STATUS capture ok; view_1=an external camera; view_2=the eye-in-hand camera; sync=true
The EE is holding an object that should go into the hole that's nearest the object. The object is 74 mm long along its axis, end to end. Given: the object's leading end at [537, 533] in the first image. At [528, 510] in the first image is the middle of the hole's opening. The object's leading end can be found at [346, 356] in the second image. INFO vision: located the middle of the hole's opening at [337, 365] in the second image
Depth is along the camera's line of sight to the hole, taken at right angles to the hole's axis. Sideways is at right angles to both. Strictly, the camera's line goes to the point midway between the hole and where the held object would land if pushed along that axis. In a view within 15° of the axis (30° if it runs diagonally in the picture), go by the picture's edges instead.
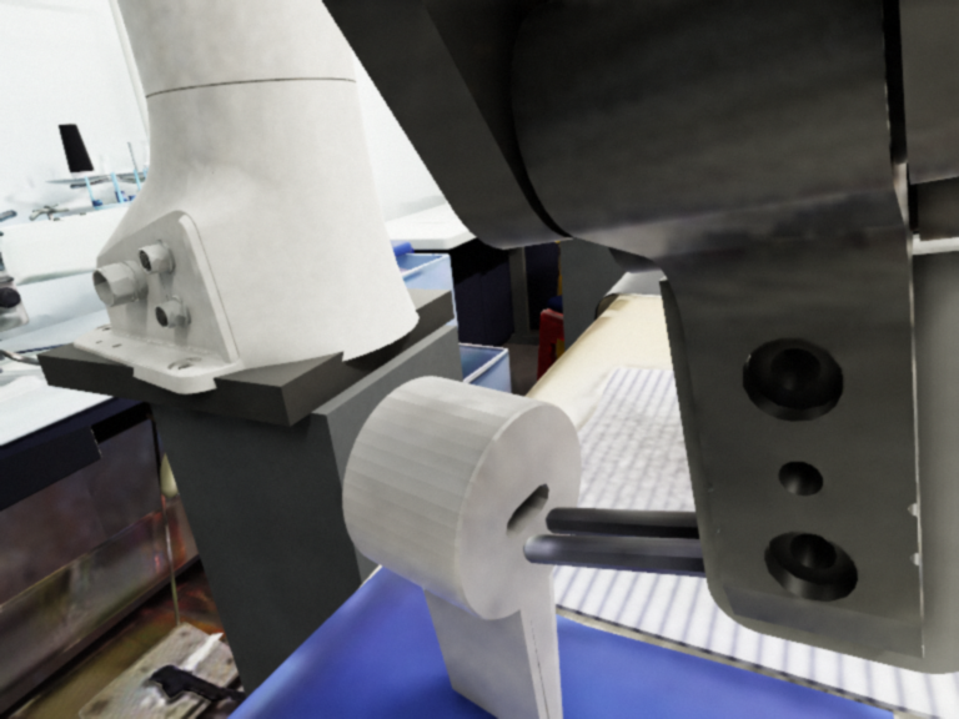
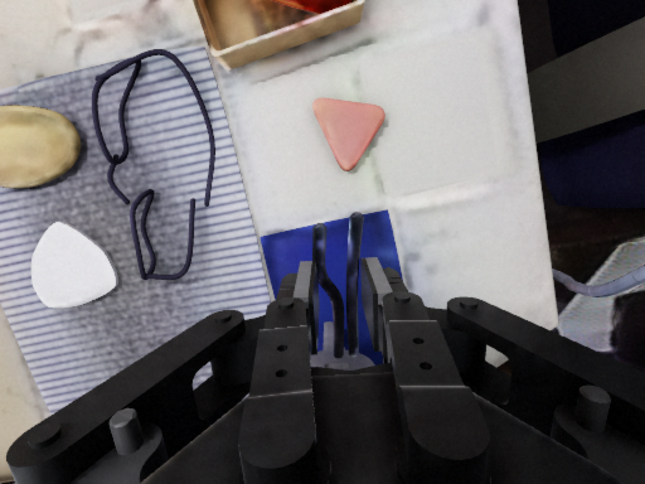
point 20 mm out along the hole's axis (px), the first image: [640, 552]
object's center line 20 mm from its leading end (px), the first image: [654, 541]
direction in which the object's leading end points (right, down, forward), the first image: [-0.73, 0.14, 0.67]
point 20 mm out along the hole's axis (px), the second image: [337, 326]
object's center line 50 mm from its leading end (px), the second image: [346, 266]
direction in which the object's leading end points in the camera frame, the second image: [0.03, 0.90, 0.45]
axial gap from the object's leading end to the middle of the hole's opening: 5 mm
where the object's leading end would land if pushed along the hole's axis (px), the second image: [345, 365]
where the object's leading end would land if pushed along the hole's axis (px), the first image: [514, 523]
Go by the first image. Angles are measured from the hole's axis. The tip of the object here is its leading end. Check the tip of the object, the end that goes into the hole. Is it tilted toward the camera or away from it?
Away from it
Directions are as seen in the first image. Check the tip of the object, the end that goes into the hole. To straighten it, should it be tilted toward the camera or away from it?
Toward the camera
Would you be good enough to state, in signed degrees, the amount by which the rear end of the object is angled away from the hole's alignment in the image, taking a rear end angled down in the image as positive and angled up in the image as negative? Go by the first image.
-13.6°
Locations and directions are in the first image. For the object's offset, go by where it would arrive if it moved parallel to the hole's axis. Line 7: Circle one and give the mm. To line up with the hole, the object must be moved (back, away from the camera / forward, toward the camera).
Back, away from the camera, 3 mm
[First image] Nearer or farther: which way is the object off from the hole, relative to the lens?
Nearer
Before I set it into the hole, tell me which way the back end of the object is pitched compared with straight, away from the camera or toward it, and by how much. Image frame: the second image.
Toward the camera by 17.8°
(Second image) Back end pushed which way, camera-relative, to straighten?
Away from the camera.
